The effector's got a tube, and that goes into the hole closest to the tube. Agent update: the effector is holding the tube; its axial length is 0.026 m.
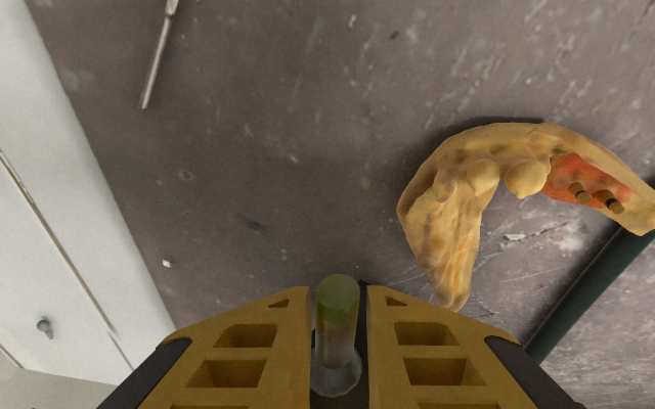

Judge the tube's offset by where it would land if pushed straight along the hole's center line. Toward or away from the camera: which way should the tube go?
Toward the camera
